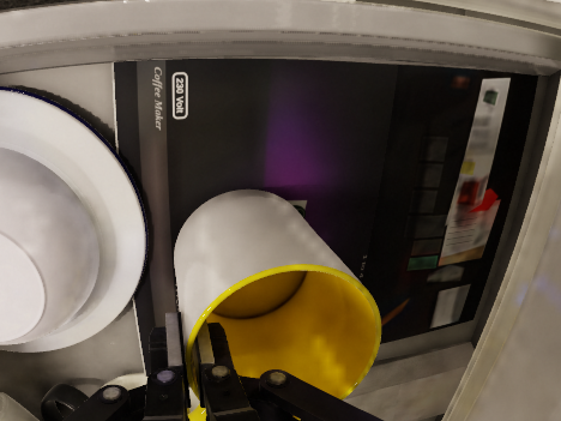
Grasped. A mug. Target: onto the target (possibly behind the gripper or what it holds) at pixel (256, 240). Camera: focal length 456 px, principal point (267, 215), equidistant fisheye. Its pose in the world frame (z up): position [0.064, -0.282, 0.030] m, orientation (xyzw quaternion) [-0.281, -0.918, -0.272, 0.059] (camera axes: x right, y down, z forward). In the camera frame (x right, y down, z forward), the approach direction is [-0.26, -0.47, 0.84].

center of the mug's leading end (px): (243, 254)
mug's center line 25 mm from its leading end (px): (252, 274)
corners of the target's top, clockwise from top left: (110, 61), (399, 64), (347, 347), (144, 377)
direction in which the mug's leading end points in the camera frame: [-0.23, -0.35, 0.91]
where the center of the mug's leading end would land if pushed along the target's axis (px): (241, 249)
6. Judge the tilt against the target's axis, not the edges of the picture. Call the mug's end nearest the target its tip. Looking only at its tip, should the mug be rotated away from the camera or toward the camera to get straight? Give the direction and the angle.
Toward the camera, 8°
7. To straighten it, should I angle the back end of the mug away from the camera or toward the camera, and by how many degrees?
Away from the camera, 8 degrees
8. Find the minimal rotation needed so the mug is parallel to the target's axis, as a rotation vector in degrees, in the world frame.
[-8, 2, 0]
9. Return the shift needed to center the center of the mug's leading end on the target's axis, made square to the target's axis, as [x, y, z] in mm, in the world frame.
[-10.7, 0.6, 0.0]
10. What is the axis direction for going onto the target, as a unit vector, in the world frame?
[0.00, 0.00, -1.00]
